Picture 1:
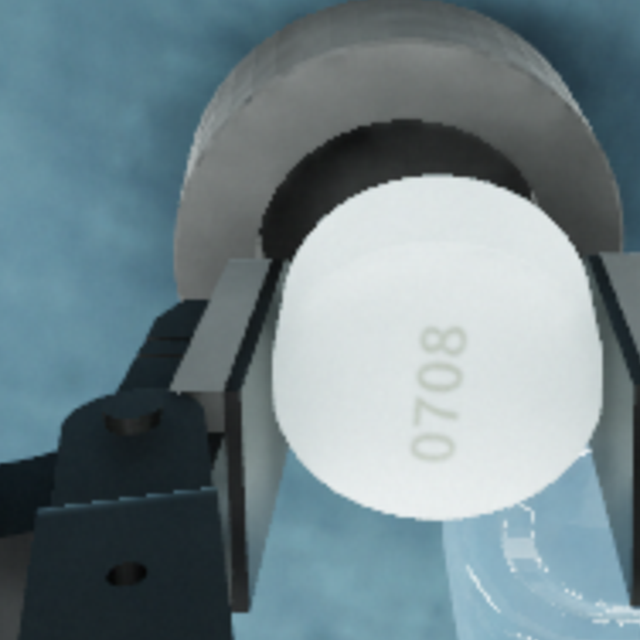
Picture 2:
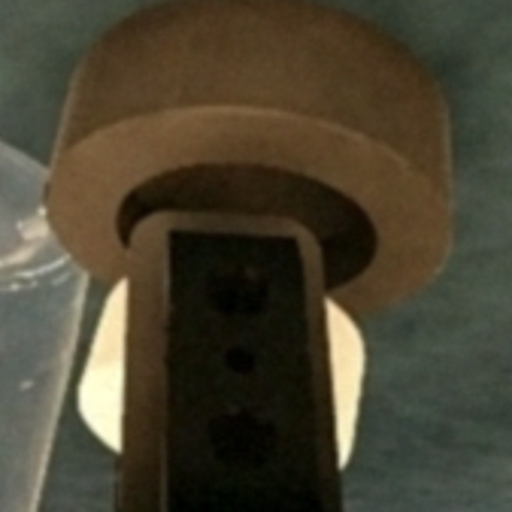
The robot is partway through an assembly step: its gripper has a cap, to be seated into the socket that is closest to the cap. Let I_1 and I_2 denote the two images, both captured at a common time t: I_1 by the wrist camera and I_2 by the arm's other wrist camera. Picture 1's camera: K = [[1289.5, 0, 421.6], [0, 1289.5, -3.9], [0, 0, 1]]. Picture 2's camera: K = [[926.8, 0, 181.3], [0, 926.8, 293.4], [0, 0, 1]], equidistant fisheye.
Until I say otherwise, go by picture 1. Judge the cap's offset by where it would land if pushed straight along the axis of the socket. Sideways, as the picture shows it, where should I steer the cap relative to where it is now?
Further left
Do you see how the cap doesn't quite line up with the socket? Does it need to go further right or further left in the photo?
It needs to go further left.
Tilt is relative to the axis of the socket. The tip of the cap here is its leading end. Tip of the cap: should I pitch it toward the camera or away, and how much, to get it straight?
Away, 5°
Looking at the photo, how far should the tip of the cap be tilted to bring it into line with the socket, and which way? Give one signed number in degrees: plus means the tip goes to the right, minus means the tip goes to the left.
-6°
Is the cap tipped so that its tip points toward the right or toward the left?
Its tip points toward the right.
